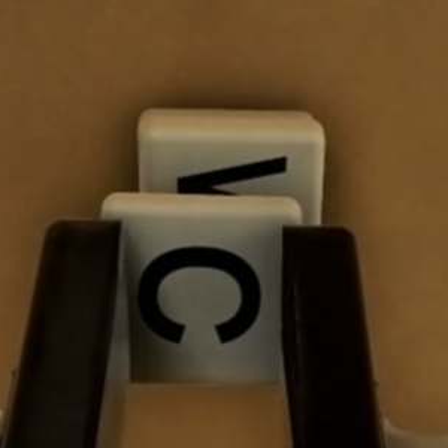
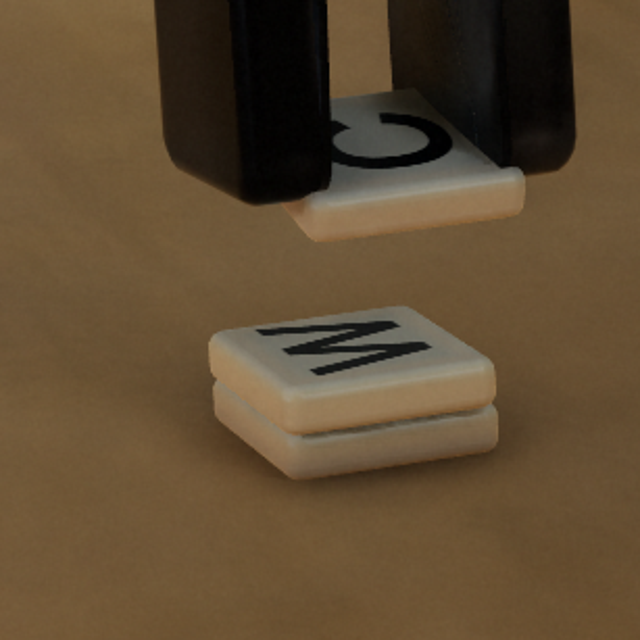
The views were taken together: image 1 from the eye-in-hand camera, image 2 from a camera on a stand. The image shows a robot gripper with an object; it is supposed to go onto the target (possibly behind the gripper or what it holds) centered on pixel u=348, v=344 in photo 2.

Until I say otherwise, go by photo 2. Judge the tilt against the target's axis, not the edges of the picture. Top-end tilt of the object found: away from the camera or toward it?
The top end is tilted 11° toward the camera.

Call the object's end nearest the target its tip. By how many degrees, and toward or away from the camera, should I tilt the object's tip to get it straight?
11 degrees, toward the camera.

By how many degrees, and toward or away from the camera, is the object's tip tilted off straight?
11 degrees, away from the camera.

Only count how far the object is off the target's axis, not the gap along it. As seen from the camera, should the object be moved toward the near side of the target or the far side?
near

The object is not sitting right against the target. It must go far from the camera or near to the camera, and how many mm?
Near to the camera, by 1.0 mm.

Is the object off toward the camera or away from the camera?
away from the camera

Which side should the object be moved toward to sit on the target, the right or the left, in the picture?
left

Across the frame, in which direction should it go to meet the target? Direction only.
left

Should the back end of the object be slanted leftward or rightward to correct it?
It should be slanted leftward.
